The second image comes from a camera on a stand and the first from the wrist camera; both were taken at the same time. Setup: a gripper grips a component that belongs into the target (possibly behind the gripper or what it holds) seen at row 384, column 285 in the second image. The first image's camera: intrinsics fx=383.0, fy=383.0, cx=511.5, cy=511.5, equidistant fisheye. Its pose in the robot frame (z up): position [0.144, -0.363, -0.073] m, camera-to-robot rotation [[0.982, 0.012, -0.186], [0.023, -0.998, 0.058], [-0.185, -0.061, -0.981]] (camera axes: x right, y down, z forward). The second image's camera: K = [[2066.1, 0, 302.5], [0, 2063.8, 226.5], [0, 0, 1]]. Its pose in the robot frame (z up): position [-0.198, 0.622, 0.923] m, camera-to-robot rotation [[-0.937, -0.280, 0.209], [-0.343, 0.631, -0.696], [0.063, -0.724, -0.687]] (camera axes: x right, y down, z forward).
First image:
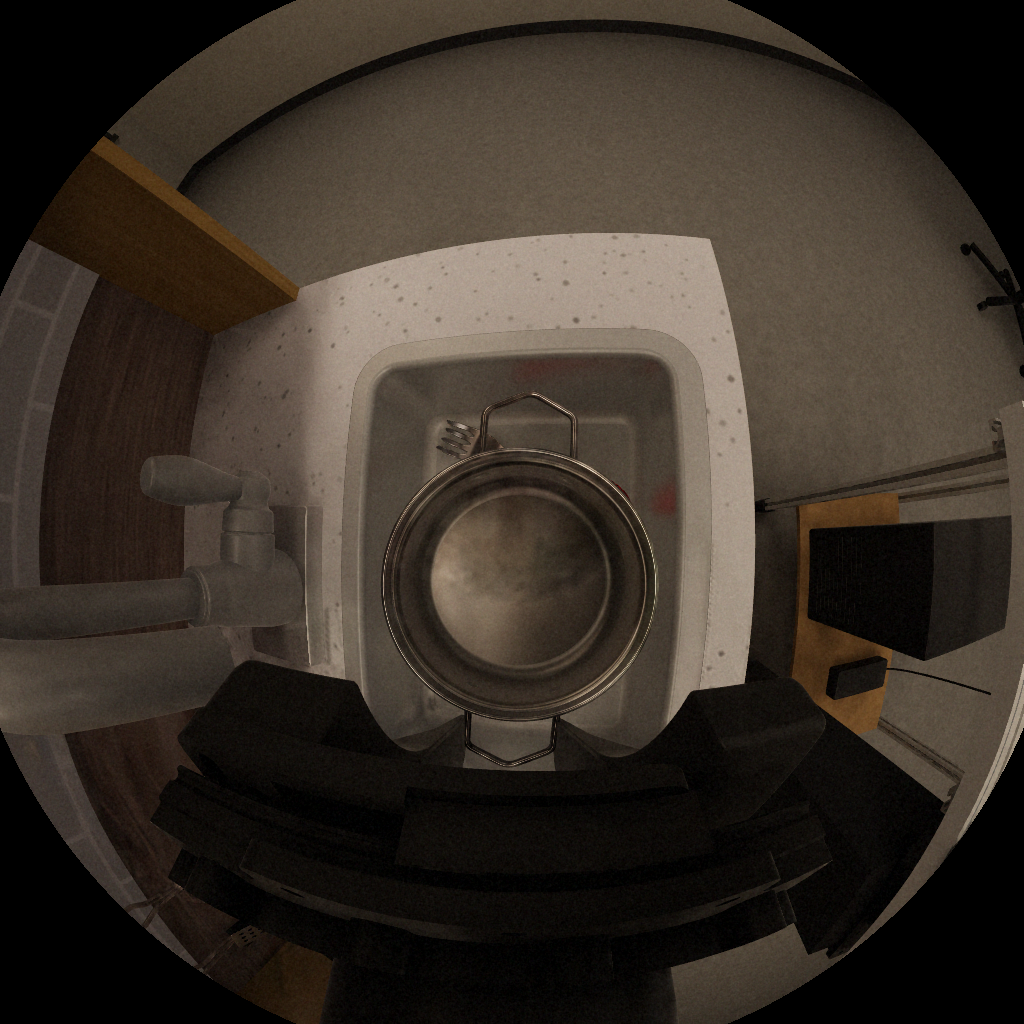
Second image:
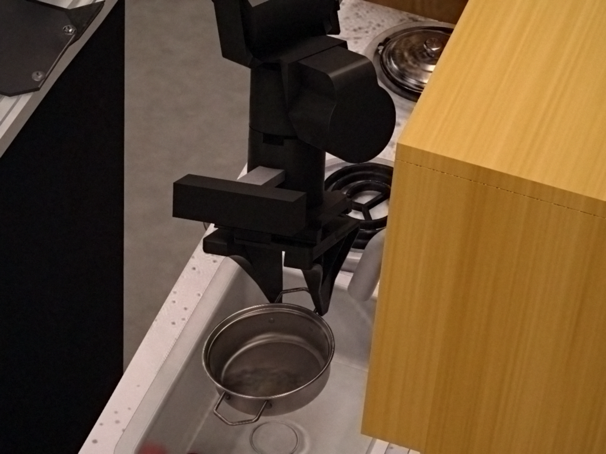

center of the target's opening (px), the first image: [506, 594]
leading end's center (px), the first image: [519, 581]
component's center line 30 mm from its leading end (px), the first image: [520, 589]
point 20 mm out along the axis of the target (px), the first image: [496, 602]
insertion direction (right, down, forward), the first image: [0.18, 0.06, 0.98]
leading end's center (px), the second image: [273, 377]
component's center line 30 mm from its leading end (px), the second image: [268, 349]
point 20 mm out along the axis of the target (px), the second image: [287, 367]
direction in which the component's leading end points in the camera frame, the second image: [0.12, 0.74, 0.66]
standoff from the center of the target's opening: 13.2 mm
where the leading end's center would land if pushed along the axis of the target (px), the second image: [272, 389]
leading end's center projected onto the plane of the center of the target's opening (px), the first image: [524, 578]
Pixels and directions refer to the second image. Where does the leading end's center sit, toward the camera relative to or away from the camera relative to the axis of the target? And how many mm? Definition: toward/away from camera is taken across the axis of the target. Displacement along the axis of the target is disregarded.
toward, 5.4 mm
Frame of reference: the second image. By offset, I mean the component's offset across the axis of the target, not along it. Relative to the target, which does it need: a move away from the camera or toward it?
away
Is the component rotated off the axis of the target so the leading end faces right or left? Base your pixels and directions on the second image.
right
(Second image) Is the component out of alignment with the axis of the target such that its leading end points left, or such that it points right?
right
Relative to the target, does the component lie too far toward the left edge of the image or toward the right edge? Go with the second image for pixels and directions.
It lies too far toward the left edge.
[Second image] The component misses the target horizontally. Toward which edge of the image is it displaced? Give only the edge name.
left
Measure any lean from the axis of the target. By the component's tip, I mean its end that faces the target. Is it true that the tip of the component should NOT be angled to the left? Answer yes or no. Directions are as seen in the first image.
yes
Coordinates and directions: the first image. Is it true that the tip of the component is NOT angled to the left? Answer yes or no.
no
